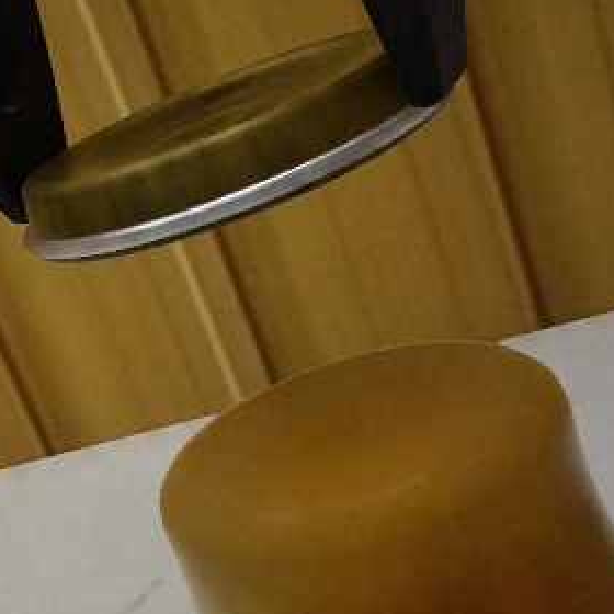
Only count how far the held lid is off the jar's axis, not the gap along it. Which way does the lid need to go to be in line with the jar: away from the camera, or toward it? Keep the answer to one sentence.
It needs to go toward the camera.
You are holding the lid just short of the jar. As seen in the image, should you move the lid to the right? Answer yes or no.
Yes
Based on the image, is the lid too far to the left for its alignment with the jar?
Yes
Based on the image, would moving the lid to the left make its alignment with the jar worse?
Yes
